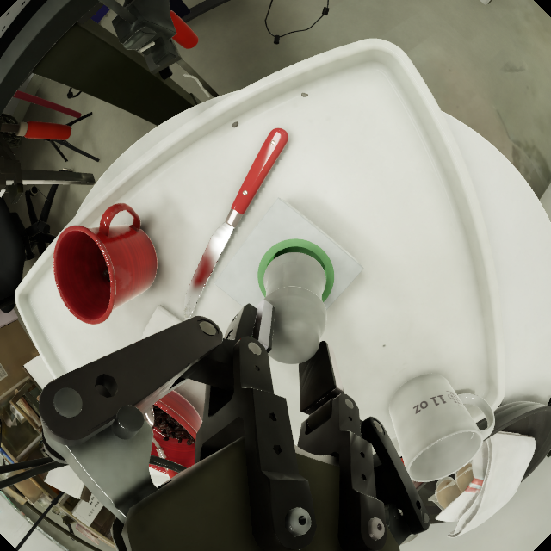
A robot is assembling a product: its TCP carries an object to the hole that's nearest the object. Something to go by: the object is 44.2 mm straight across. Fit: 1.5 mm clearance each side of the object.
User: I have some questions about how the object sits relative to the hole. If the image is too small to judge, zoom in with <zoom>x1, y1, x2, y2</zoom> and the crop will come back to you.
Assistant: <zoom>220, 170, 410, 360</zoom>
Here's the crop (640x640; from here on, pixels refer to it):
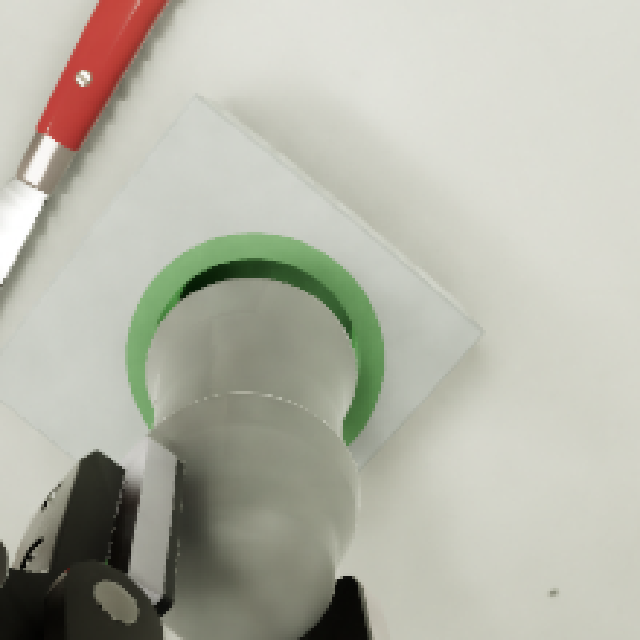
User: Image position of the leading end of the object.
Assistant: [251, 373]
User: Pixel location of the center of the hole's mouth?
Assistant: [254, 362]
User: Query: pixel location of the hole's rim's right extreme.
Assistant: [359, 365]
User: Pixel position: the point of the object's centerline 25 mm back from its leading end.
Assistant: [247, 434]
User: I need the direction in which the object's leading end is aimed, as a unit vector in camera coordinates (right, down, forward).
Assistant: [0.09, -0.44, 0.89]
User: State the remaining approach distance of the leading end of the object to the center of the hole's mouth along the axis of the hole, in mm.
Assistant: Can't tell exactly from nearly end-on: probably 4 to 25 mm. A look from the side would help.
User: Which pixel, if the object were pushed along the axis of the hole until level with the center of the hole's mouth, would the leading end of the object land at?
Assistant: [254, 359]
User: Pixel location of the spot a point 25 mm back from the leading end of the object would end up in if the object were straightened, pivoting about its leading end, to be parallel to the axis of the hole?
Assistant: [242, 408]
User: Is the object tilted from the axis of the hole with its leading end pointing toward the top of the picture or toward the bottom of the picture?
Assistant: up
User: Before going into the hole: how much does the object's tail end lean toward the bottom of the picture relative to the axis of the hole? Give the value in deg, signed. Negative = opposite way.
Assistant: 12
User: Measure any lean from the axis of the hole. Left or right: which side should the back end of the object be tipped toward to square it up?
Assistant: Left
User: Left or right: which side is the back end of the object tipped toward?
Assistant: Right
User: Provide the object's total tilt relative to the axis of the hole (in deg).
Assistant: 12
